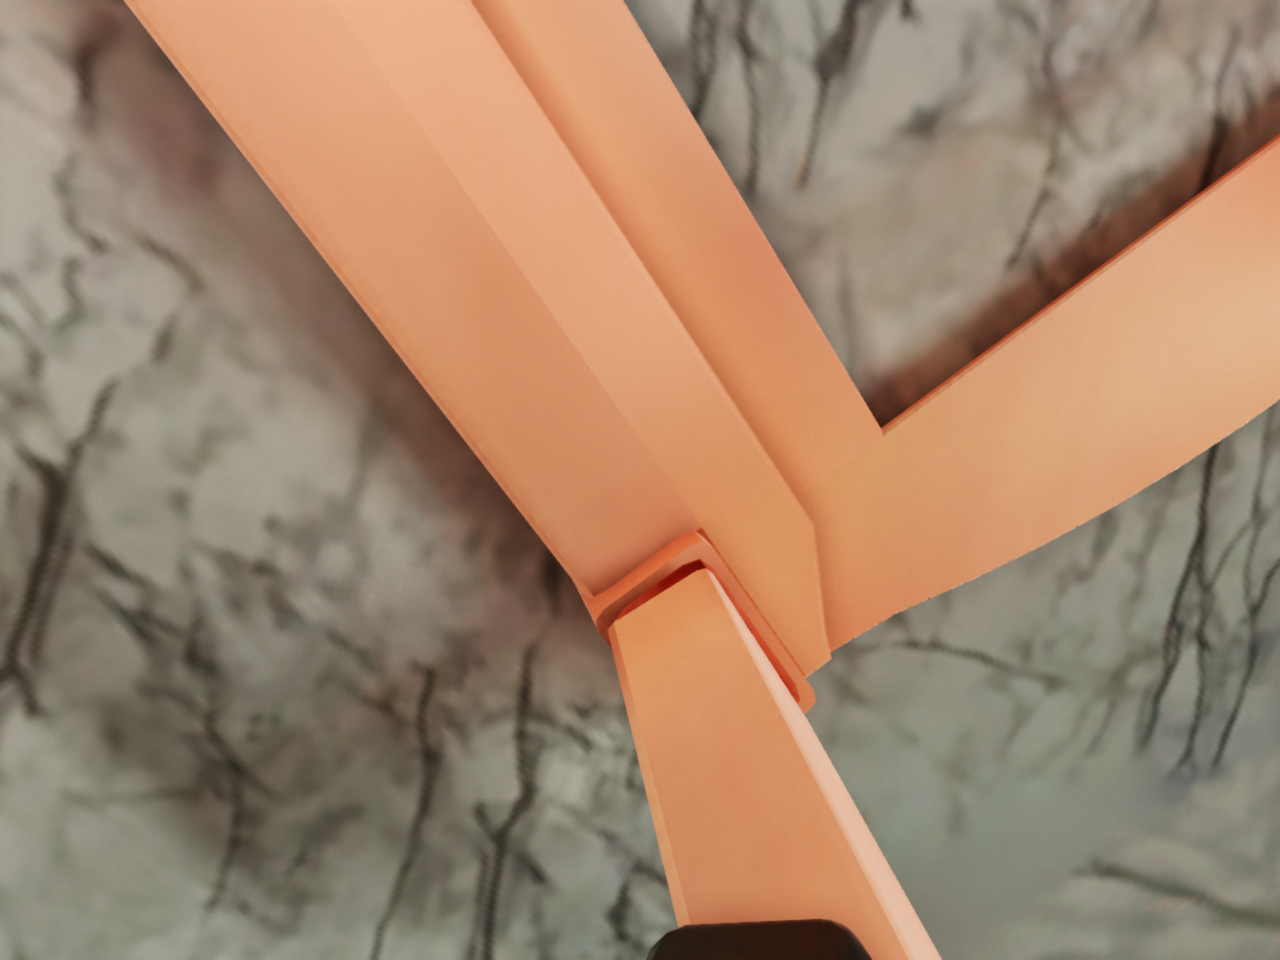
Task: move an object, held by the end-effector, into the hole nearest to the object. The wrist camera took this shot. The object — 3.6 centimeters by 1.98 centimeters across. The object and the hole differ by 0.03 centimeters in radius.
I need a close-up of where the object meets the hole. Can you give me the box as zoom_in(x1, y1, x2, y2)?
zoom_in(520, 430, 1050, 960)
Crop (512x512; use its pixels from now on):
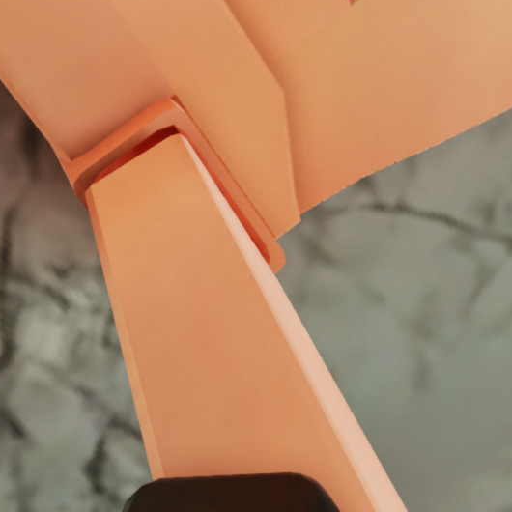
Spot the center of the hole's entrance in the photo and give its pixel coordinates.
x=183, y=224
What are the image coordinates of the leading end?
x=184, y=241
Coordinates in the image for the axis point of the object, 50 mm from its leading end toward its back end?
x=255, y=413
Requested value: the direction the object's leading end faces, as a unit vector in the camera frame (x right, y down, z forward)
[-0.12, -0.27, 0.96]
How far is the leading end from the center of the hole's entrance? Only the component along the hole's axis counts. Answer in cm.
0.90 cm
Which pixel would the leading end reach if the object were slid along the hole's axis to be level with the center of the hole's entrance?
x=169, y=220
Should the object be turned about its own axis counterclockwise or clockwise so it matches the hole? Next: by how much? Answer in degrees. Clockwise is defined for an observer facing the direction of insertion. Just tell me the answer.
counterclockwise, 2°
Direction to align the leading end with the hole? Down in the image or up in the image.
down
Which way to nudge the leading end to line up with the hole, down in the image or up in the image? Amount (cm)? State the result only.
down, 0.11 cm
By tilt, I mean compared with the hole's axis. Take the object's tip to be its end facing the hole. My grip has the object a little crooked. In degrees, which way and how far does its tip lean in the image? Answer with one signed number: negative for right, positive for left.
-7°
